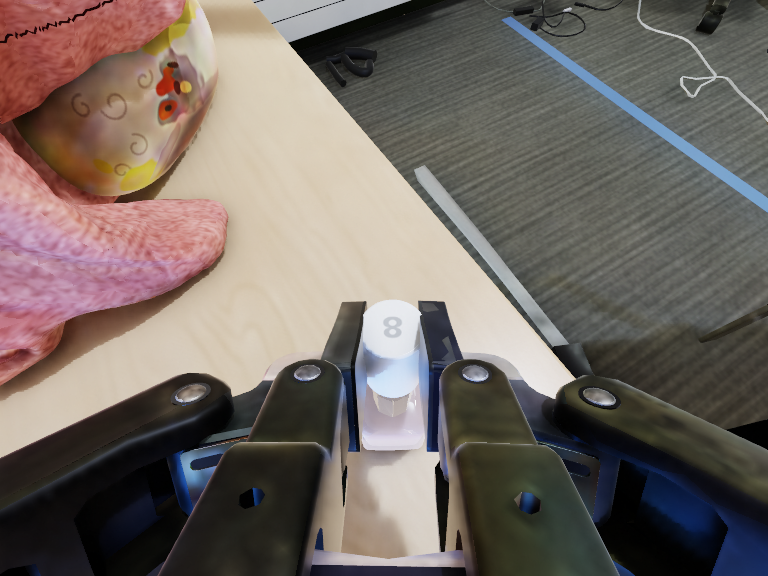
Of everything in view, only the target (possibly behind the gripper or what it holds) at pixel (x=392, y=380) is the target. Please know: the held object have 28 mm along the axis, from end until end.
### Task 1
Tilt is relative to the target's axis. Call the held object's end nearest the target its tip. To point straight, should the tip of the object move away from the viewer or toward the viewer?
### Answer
away
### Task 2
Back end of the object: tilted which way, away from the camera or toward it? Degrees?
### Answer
Away from the camera, 5°
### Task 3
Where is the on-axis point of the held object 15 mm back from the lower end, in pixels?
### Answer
(392, 348)
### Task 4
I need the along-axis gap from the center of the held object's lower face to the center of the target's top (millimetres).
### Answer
4.1
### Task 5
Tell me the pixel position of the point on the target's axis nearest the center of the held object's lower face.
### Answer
(392, 376)
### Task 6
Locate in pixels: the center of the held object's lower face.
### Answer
(392, 369)
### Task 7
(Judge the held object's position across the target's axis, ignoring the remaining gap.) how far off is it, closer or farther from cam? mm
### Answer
farther, 2.2 mm
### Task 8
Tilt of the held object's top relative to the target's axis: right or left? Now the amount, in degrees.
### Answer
0°
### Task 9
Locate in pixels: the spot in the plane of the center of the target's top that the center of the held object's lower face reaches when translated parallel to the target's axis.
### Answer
(392, 373)
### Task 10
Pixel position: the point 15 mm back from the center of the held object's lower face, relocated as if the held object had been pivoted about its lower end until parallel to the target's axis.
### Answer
(393, 353)
